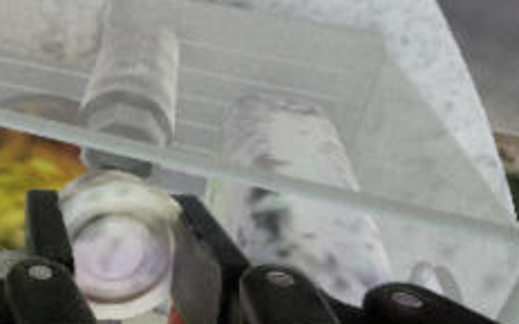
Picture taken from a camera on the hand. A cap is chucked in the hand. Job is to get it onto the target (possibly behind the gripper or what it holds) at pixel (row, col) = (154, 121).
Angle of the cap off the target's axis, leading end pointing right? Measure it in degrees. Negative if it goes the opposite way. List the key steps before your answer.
Leading end at x=104, y=223
10 mm back along its center line: x=112, y=246
If it were straight, that would be at x=99, y=248
The difference has a component of 12.4 px right
At about 4.56 px/mm, that's 12.4 / 4.56 = 2.7 mm
Its back end leans asin(2.7 / 10) = 16° that way, so its leading end points left
Answer: -16

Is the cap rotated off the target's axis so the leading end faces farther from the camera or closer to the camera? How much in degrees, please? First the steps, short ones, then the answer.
Leading end at x=104, y=223
10 mm back along its center line: x=112, y=246
If it were straight, that would be at x=99, y=248
The difference has a component of 3.5 px closer to the camera
At about 3.63 px/mm, that's 3.5 / 3.63 = 1.0 mm
Its back end leans asin(1.0 / 10) = 6° that way, so its leading end points farther from the camera
Answer: Farther, 6°
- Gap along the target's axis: 35.6 mm
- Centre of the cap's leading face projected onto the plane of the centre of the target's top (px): x=119, y=151
